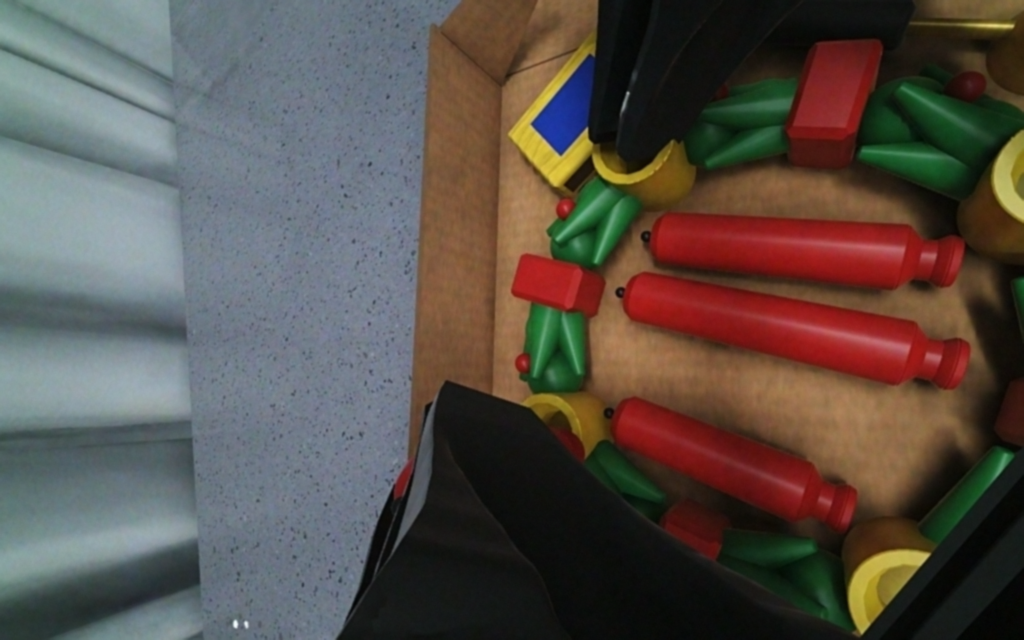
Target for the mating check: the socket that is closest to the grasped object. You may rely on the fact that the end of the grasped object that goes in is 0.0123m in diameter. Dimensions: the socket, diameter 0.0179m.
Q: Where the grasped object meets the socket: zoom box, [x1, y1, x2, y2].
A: [430, 340, 680, 590]
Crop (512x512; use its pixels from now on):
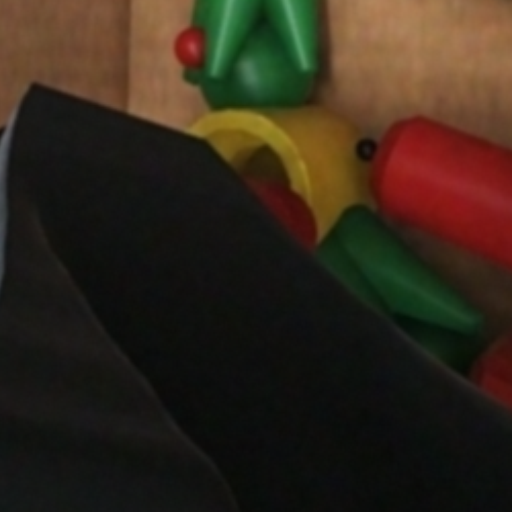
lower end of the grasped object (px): (279, 228)
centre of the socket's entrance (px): (232, 193)
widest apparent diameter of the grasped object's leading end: 98 px
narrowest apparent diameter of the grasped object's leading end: 81 px
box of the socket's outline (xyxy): [178, 128, 291, 260]
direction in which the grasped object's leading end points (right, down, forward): [0.58, 0.07, 0.81]
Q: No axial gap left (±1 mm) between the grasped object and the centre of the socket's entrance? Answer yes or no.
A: no
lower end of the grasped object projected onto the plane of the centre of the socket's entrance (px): (309, 220)
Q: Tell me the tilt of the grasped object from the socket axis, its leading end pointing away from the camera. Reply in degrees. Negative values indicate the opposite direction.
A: -2.9
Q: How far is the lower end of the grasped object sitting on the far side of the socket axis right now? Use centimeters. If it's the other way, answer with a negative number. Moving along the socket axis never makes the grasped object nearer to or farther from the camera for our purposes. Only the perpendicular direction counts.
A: -1.07
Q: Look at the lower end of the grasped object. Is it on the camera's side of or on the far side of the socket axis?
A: camera's side
